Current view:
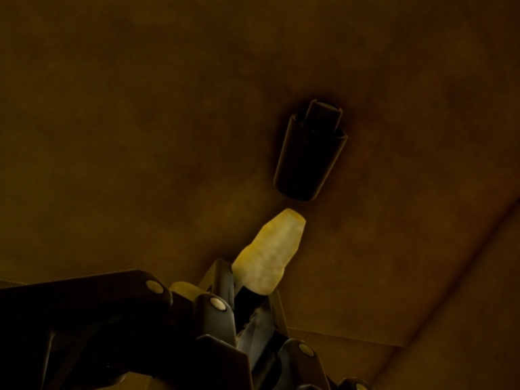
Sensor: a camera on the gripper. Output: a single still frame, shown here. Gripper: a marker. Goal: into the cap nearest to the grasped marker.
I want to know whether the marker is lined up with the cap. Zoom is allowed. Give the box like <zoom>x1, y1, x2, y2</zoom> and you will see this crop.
<zoom>210, 140, 380, 310</zoom>
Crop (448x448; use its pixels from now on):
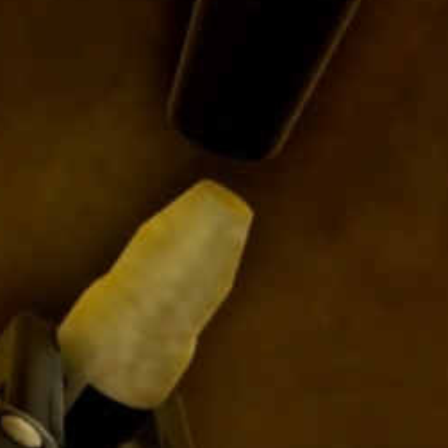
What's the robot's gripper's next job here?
Swing the marker's back end 12° right and 13° to the far side, pivoting on its leading end. Shift the marker 4 mm left and 3 mm to the far side. Then guide it straight in.
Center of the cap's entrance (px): (223, 128)
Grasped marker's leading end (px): (227, 198)
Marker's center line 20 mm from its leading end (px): (144, 316)
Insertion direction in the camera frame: [0.30, -0.85, -0.44]
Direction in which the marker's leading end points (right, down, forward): [0.53, -0.81, -0.25]
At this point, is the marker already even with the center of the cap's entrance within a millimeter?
No
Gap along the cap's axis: 8 mm
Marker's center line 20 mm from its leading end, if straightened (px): (178, 317)
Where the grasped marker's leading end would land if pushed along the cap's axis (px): (248, 147)
